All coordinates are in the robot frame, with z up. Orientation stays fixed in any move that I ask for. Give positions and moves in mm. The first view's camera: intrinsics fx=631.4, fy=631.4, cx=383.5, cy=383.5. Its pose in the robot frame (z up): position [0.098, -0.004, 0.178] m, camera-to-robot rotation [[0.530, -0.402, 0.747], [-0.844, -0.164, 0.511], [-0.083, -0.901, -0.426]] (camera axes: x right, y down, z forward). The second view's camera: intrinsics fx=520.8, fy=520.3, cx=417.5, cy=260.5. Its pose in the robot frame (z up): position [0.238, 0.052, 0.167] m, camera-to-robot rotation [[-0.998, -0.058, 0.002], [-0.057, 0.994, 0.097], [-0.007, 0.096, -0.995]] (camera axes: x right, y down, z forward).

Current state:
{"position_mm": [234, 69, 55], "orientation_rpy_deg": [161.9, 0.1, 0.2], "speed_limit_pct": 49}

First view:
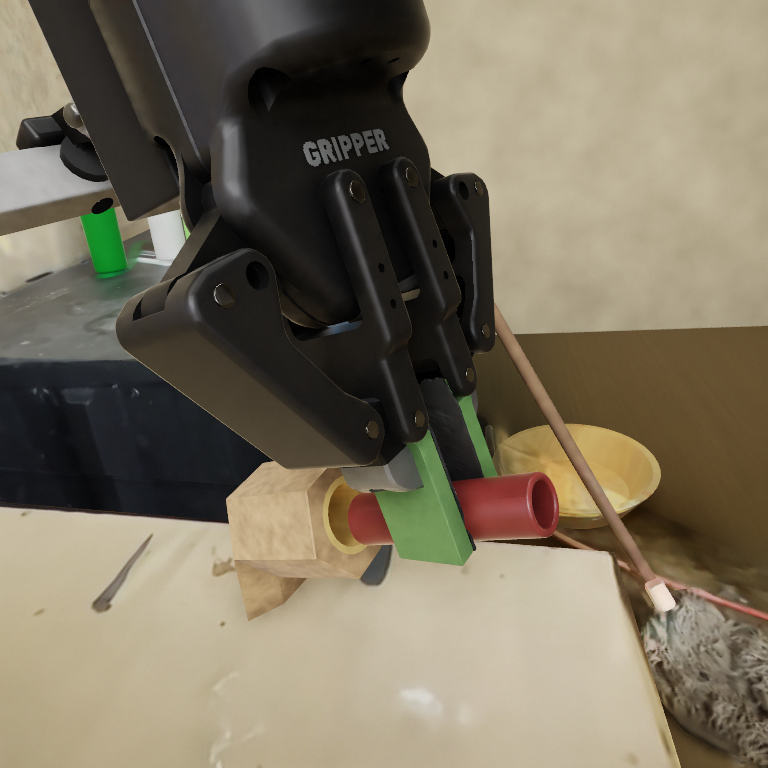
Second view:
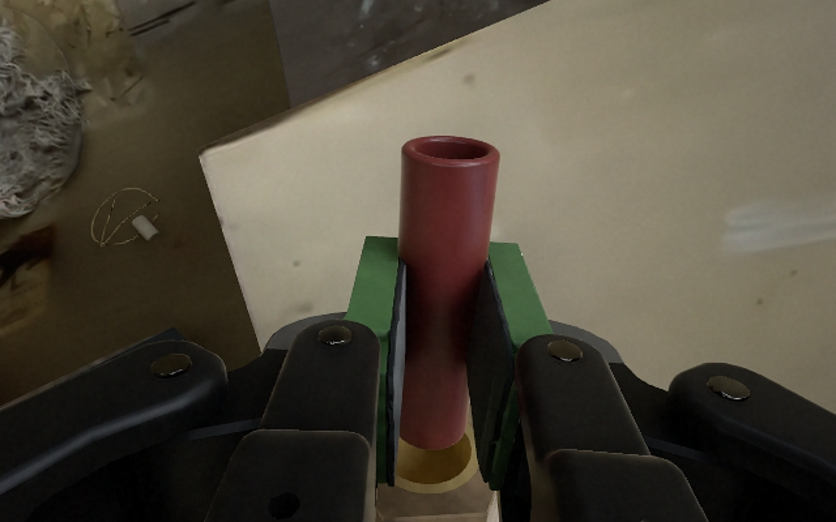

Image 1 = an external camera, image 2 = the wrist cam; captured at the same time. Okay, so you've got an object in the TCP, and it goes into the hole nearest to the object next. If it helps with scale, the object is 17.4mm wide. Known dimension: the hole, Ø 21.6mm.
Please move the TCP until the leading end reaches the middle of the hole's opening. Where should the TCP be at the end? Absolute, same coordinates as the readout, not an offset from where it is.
[234, 75, 55]
